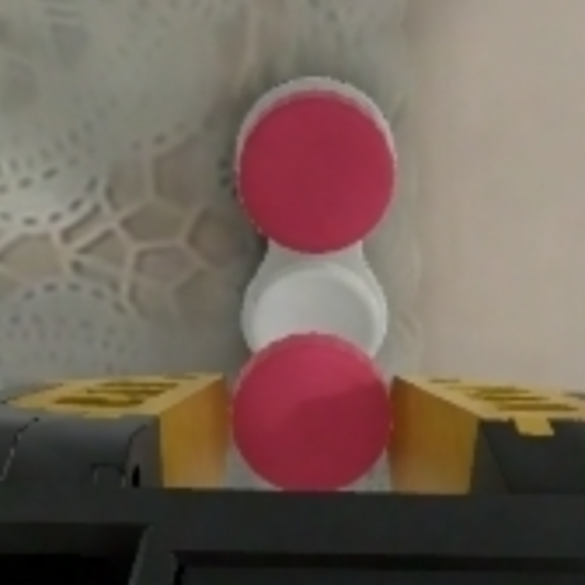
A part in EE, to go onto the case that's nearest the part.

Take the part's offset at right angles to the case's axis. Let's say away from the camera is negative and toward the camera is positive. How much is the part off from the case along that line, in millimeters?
-5.0 mm
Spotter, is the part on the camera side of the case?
No
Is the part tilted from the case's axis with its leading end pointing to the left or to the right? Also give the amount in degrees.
left, 1°
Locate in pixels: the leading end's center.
(311,407)
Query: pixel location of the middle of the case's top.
(314,331)
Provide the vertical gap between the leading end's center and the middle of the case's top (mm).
22.1 mm
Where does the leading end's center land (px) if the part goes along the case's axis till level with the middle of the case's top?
(310,353)
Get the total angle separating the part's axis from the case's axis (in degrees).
8°
